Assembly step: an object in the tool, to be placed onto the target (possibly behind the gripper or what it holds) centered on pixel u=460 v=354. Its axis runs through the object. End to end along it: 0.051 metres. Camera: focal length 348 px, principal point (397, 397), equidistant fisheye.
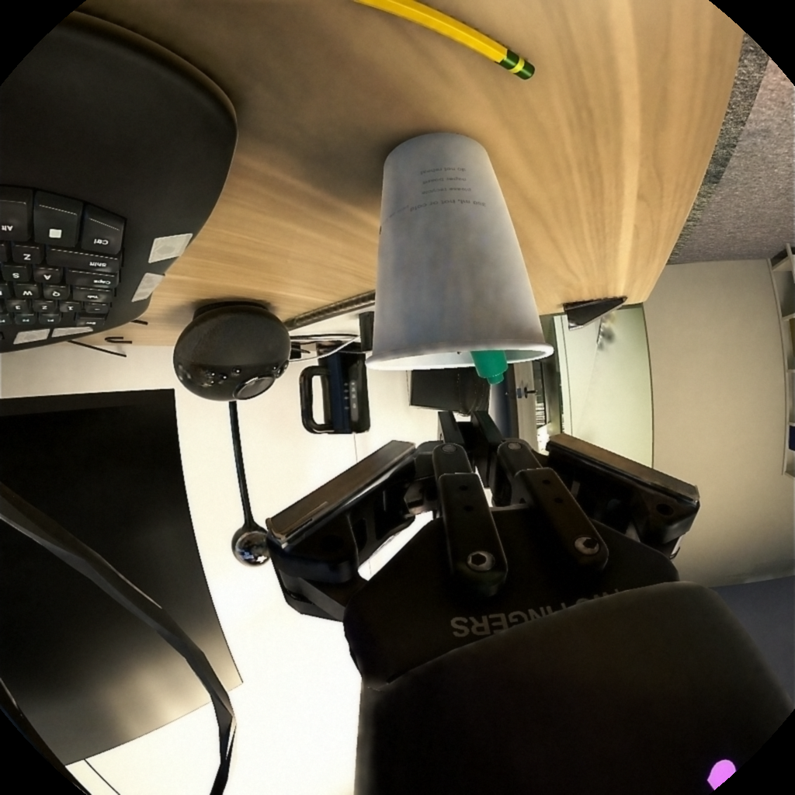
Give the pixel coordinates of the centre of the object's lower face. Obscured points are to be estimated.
(461, 421)

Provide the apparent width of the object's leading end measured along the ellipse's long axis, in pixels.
25 px

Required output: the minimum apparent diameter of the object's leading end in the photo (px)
1 px

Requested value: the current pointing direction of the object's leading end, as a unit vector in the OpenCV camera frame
[-0.02, -1.00, 0.04]

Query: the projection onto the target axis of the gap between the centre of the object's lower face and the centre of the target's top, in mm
32.5 mm

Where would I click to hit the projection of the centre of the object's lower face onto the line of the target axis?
(465, 421)

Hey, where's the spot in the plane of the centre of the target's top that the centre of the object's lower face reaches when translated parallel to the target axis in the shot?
(455, 354)

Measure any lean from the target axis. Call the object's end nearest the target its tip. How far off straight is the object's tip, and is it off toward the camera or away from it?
4°, away from the camera

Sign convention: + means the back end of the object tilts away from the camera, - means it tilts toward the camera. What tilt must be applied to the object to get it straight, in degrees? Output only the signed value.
+4

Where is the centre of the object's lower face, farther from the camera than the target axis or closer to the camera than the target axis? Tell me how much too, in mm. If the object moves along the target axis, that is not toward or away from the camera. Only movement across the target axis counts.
Hard to tell from this view: somewhere between 5.0 mm closer and 17.0 mm farther. I'd look again from closer, or from another side.

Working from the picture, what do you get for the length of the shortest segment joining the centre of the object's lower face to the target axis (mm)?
2.6 mm

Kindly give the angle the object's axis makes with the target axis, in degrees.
5 degrees
